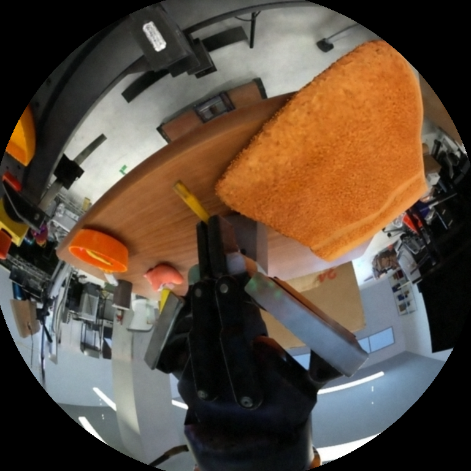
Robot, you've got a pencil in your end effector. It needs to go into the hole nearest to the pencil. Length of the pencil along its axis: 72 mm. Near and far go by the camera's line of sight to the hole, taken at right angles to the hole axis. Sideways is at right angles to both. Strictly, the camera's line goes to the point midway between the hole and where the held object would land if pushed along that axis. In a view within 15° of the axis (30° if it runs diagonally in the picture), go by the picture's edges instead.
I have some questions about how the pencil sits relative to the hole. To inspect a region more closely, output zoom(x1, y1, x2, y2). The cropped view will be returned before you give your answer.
zoom(200, 200, 300, 300)
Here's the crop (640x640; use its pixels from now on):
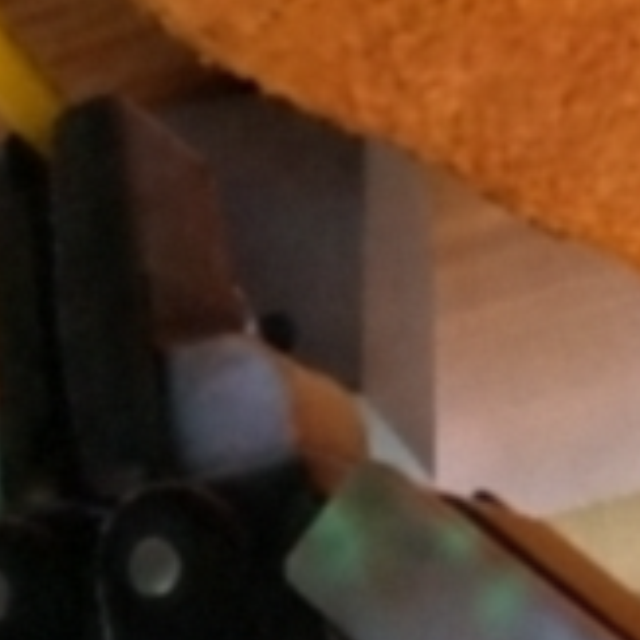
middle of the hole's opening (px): (271, 337)
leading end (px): (251, 338)
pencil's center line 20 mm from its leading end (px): (164, 244)
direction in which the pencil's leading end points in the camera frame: [0.49, 0.57, 0.66]
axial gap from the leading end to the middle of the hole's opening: 7 mm
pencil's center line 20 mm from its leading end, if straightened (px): (179, 261)
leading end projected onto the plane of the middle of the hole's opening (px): (274, 362)
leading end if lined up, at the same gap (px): (249, 312)
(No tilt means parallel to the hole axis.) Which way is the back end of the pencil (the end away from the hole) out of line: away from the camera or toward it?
Away from the camera
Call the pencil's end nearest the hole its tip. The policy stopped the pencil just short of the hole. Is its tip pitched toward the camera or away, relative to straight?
Its tip is pitched toward the camera.
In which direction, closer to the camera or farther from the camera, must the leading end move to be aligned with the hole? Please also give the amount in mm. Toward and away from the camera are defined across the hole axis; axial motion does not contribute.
3 mm farther
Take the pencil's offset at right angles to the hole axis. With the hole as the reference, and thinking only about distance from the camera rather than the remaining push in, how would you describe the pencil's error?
Closer to the camera than the target
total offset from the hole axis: 4 mm
